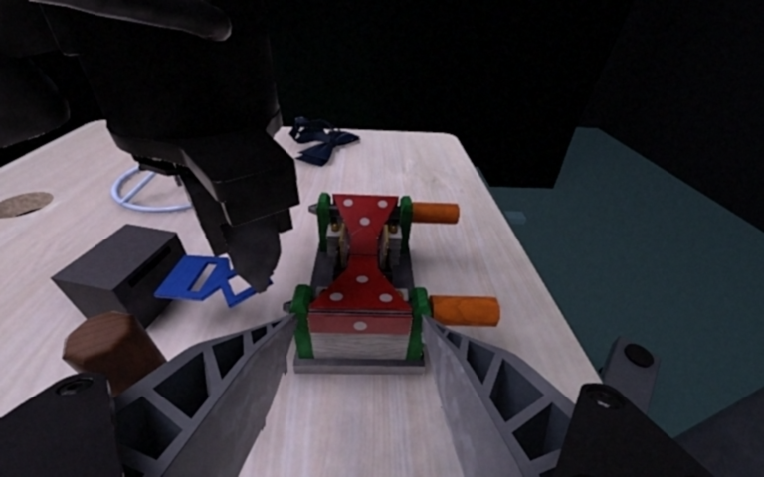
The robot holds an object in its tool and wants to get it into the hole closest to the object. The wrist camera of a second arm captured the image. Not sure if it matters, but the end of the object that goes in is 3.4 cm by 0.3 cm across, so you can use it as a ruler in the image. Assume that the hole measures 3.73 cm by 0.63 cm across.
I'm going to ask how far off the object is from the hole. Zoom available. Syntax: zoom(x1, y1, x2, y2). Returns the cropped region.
zoom(90, 200, 340, 450)
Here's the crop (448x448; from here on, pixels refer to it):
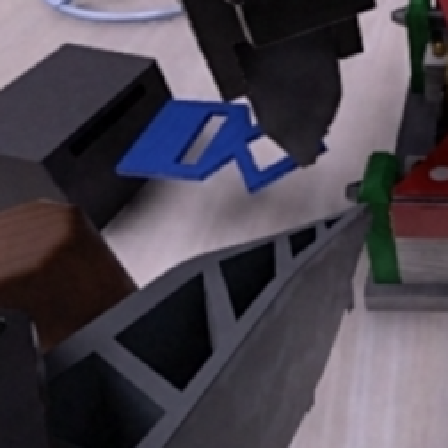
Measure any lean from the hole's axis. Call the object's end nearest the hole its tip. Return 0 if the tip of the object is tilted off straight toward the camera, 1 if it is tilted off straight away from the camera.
1
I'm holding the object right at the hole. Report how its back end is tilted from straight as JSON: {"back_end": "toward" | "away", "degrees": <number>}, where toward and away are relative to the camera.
{"back_end": "toward", "degrees": 7}
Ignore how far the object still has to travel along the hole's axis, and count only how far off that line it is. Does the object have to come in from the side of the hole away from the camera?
No
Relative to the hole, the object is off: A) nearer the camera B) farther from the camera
A
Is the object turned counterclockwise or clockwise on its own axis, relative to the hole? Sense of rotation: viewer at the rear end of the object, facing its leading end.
counterclockwise
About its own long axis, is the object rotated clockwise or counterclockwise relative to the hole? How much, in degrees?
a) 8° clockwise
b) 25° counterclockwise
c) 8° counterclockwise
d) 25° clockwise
c
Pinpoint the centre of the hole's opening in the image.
(110, 118)
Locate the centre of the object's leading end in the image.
(145, 134)
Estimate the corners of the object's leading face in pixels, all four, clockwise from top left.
(169, 98), (174, 103), (119, 174), (113, 169)
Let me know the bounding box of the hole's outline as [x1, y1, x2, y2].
[68, 81, 147, 158]
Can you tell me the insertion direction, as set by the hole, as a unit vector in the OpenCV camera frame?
[-0.98, -0.16, 0.11]
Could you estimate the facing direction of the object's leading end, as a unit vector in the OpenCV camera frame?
[-0.98, -0.04, 0.20]
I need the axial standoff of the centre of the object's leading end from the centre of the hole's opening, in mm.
18.6
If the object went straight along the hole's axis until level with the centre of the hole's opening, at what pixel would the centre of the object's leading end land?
(101, 126)
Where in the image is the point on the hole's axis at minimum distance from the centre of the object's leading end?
(154, 126)
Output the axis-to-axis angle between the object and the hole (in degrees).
8
